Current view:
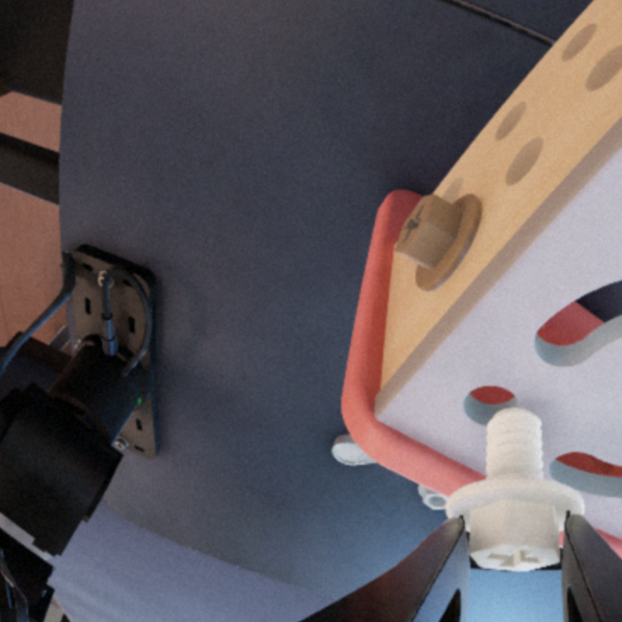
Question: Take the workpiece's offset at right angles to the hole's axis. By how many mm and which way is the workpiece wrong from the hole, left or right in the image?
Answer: 7 mm right
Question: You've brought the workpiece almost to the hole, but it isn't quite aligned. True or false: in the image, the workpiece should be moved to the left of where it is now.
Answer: True
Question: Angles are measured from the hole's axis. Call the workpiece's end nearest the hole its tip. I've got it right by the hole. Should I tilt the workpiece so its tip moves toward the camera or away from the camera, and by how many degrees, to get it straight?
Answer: Tip away from the camera, 12.0°
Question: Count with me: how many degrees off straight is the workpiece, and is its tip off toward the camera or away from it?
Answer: 12.0 degrees, toward the camera.
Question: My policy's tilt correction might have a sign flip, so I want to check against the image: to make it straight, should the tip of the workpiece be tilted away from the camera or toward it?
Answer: The tip should be tilted away from the camera.
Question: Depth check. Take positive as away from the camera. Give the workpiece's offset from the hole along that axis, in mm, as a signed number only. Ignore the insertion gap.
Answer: -2
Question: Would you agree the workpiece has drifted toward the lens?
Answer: Yes
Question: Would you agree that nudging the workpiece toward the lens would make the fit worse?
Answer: Yes
